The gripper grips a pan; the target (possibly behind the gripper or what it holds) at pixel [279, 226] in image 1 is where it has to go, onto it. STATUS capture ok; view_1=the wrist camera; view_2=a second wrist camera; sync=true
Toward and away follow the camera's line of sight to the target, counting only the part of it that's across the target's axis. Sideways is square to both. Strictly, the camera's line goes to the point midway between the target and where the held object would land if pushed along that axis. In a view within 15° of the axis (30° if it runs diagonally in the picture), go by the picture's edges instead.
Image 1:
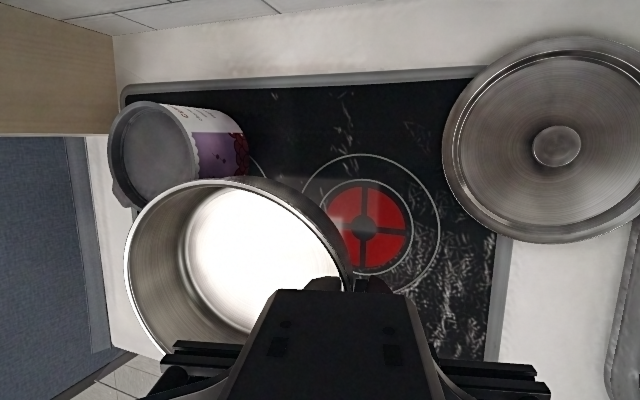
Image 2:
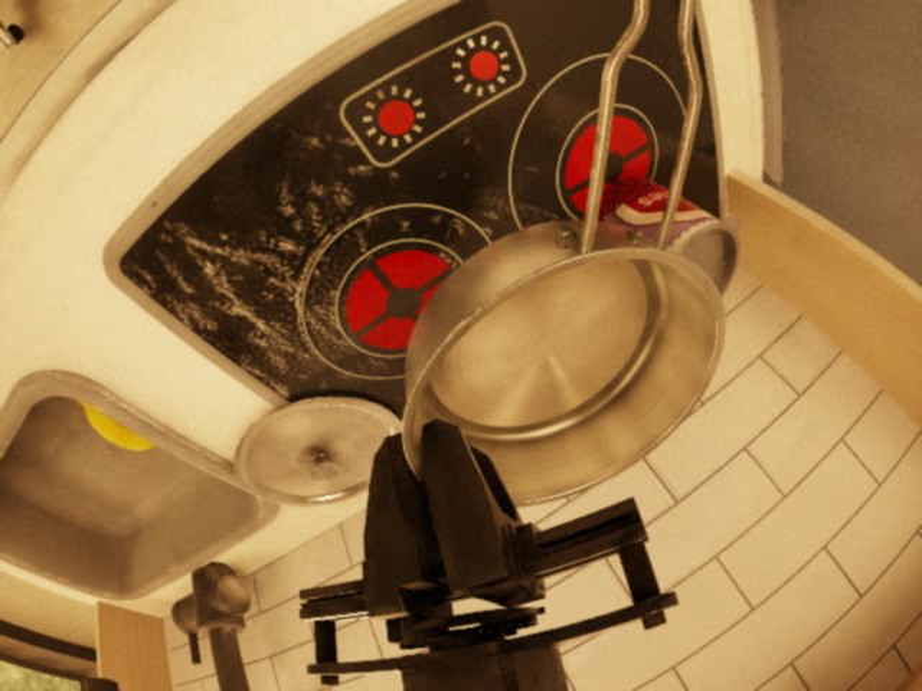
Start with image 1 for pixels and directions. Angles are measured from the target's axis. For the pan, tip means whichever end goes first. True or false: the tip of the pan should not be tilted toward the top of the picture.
True
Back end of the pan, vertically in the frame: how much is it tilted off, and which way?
9°, down
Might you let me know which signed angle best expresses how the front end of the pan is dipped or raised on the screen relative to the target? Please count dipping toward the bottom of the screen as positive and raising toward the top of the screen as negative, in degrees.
-9°
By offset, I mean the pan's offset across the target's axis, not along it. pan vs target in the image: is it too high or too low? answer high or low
low
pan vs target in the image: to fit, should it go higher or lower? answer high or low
high
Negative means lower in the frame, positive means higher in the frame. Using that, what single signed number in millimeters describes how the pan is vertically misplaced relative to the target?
-13.4 mm
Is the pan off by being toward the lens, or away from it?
Toward the lens, 19.8 mm.
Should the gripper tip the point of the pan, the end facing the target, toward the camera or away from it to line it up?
Toward the camera
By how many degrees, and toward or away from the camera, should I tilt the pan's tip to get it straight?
3 degrees, toward the camera.
